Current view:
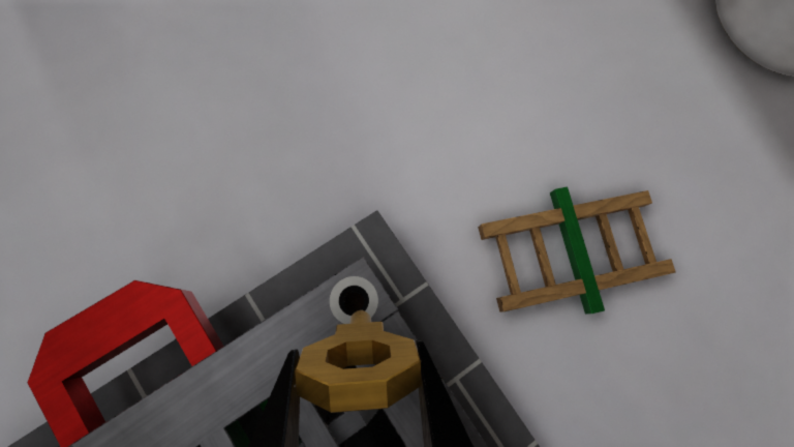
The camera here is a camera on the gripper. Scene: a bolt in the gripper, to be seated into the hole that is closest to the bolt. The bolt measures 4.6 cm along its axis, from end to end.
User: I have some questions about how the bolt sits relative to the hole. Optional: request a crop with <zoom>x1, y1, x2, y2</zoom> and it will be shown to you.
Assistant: <zoom>300, 270, 420, 390</zoom>
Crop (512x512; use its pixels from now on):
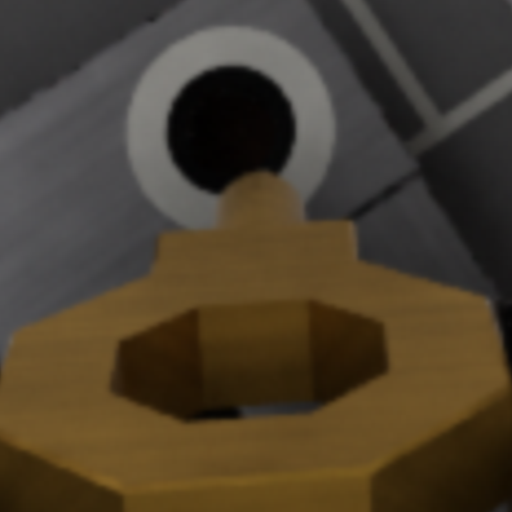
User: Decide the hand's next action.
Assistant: Tilt the bolt's upper end 20° toward the top of the picture, pivoting on its leading end. Move the bolt 2.2 mm to the left and 4.8 mm toward the top of the picture. Then slide it straight in.
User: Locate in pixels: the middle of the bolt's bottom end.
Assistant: (260, 196)
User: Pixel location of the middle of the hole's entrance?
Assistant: (230, 130)
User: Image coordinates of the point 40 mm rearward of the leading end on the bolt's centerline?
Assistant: (252, 481)
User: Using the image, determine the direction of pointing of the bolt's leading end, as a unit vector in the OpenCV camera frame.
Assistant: [-0.07, -0.14, 0.99]
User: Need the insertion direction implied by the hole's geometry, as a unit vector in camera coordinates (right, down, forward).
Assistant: [-0.08, 0.21, 0.97]
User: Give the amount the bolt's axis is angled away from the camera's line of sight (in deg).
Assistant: 20°
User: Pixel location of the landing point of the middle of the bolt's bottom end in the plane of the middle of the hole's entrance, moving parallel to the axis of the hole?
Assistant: (260, 198)
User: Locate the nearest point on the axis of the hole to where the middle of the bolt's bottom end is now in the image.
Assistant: (230, 124)
